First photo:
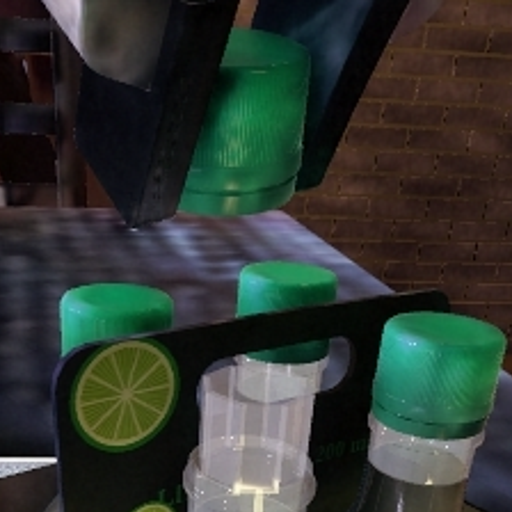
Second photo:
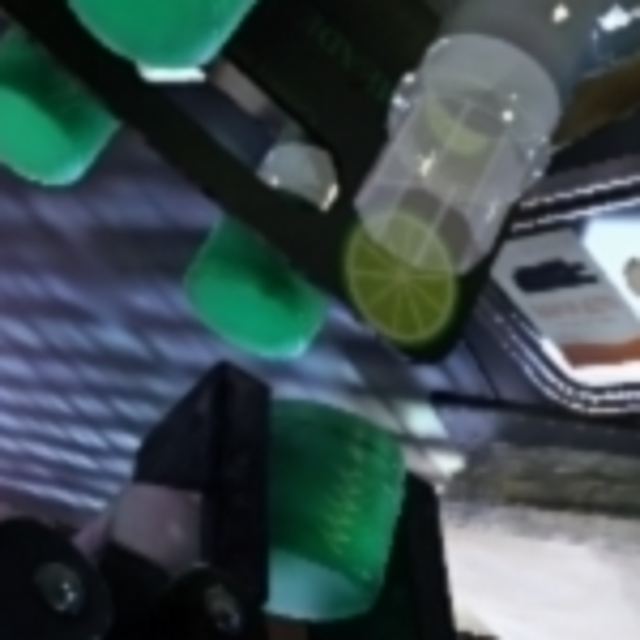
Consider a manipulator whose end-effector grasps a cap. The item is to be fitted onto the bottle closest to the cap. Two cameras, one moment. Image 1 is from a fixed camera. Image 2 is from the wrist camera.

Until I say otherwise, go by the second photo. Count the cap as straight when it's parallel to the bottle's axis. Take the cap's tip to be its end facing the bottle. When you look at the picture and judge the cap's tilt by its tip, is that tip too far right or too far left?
The tip is too far left.
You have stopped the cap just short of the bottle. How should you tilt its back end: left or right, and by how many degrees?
Left, 11.0°
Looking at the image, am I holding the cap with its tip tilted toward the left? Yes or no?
Yes
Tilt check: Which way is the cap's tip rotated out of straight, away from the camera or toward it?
The tip is rotated 6.7° away from the camera.
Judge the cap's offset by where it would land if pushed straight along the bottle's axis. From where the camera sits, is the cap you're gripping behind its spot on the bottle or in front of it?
Behind
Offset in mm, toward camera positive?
-9.8 mm
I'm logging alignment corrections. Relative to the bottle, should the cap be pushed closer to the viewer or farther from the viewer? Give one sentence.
It should be pushed closer to the viewer.
